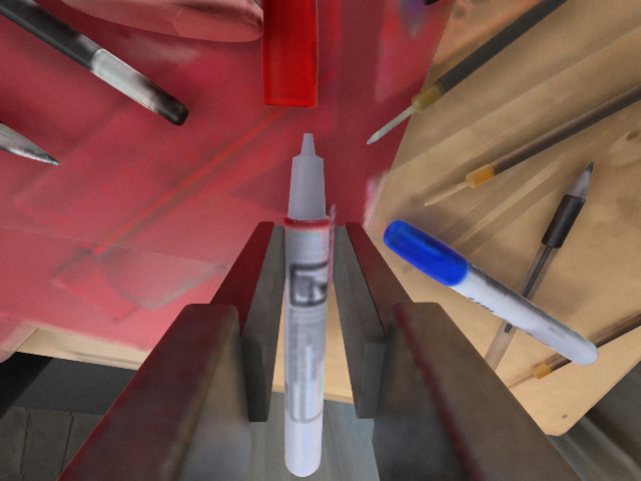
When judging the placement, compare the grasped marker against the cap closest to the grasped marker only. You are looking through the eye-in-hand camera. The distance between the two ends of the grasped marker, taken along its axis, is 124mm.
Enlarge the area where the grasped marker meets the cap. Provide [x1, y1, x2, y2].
[210, 90, 390, 270]
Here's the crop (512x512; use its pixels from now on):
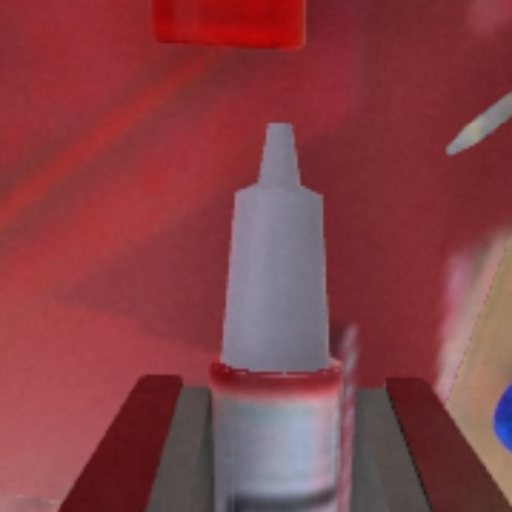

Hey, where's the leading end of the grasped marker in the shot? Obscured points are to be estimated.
(280, 123)

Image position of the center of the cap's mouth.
(228, 46)

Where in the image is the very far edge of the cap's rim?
(230, 45)

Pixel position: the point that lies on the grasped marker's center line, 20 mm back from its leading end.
(274, 321)

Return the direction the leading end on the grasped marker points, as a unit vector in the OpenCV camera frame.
[0.04, -0.96, -0.27]

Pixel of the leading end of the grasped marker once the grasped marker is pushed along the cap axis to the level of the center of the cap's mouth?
(282, 50)

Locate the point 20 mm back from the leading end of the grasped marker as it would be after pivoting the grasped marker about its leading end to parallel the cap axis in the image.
(274, 314)

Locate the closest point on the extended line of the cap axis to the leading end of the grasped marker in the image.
(228, 114)

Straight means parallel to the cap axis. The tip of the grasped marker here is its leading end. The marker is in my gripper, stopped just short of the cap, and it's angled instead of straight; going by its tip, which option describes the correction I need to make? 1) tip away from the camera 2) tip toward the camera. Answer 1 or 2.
2

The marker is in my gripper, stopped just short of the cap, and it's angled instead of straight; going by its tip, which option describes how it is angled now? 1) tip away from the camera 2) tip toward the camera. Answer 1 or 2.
1
